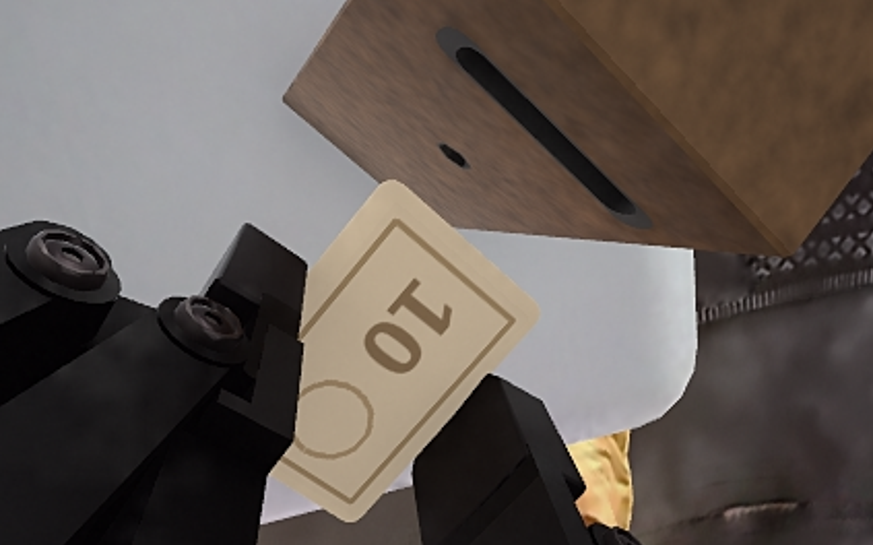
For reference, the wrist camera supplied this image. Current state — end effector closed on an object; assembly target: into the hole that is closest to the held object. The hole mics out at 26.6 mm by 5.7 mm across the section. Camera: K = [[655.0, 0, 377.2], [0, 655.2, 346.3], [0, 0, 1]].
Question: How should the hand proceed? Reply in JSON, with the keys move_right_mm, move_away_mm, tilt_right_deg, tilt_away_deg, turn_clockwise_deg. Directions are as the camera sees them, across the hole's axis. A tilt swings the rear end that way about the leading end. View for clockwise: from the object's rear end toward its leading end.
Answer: {"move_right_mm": -0.4, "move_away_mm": -7.1, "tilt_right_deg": 4, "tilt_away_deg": -8, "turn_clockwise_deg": -2}
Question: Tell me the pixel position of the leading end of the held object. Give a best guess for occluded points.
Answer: (471, 244)
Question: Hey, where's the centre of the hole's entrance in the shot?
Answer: (548, 136)
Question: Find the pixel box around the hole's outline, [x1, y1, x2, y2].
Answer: [457, 47, 635, 214]
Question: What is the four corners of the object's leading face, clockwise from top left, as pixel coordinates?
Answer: (387, 171), (395, 176), (550, 313), (535, 302)
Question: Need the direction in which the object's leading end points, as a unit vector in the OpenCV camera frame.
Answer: [0.64, -0.75, -0.16]
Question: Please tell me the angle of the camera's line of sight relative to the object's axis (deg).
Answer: 87
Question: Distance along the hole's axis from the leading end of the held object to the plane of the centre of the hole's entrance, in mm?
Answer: 12.9 mm
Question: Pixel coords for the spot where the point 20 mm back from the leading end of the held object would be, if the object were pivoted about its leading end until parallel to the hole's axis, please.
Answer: (370, 379)
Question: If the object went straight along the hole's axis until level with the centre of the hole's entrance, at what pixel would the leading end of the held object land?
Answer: (537, 157)
